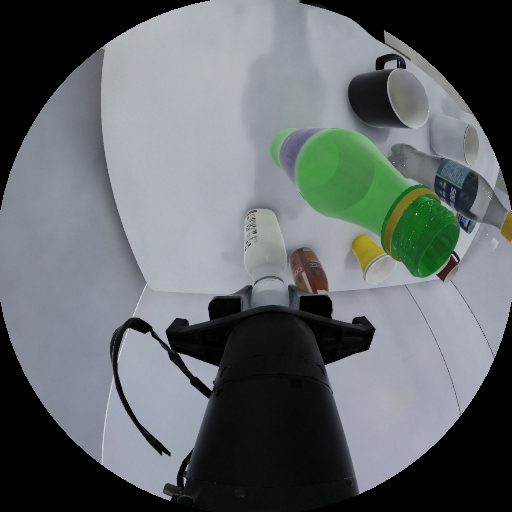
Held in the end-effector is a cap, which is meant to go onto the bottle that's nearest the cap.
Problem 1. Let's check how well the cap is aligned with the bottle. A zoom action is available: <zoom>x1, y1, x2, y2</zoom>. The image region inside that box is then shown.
<zoom>210, 240, 310, 340</zoom>
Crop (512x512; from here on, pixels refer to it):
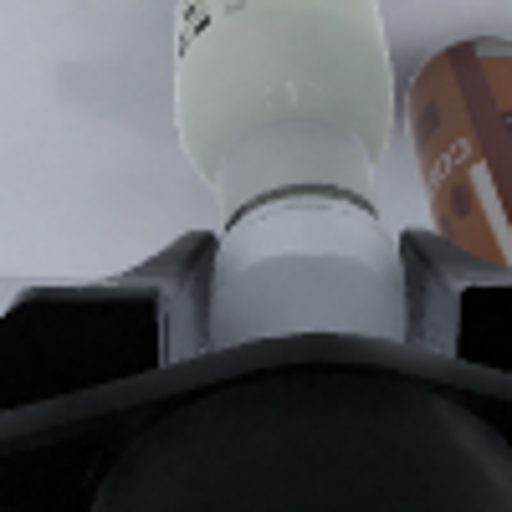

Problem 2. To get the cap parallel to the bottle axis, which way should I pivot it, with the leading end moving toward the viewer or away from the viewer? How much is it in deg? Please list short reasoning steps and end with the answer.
Leading end at (307, 276)
10 mm back along its center line: (308, 306)
If it were straight, that would be at (312, 316)
The difference has a component of 8.0 px toward the viewer
At about 2.96 px/mm, that's 8.0 / 2.96 = 2.7 mm
Its back end leans asin(2.7 / 10) = 16° that way, so its leading end points away from the viewer
Answer: 16° toward

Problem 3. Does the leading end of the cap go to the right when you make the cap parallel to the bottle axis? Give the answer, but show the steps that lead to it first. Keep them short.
Leading end at (307, 276)
10 mm back along its center line: (308, 306)
If it were straight, that would be at (312, 316)
The difference has a component of 3.5 px to the left
At about 5.1 px/mm, that's 3.5 / 5.1 = 0.7 mm
Its back end leans asin(0.7 / 10) = 4° that way, so its leading end points to the right
Answer: No

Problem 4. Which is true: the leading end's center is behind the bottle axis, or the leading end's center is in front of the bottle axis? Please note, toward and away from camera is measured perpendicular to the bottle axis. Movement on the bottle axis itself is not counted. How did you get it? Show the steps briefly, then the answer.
Leading end at (307, 276), bottle at (302, 239)
Gap along the axis ≈ 7.1 mm
Pushed straight on, it lands at (304, 250)
Its miss has a component of 11.4 px away from the viewer
Scale that way ≈ 3.08 px/mm
Offset = 11.4 / 3.08 = 3.7 mm
Answer: Behind
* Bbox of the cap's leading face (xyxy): [213, 196, 402, 348]
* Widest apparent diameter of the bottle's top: 161 px
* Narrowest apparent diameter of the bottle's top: 104 px
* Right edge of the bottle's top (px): (382, 228)
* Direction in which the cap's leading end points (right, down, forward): [0.06, -0.41, 0.91]
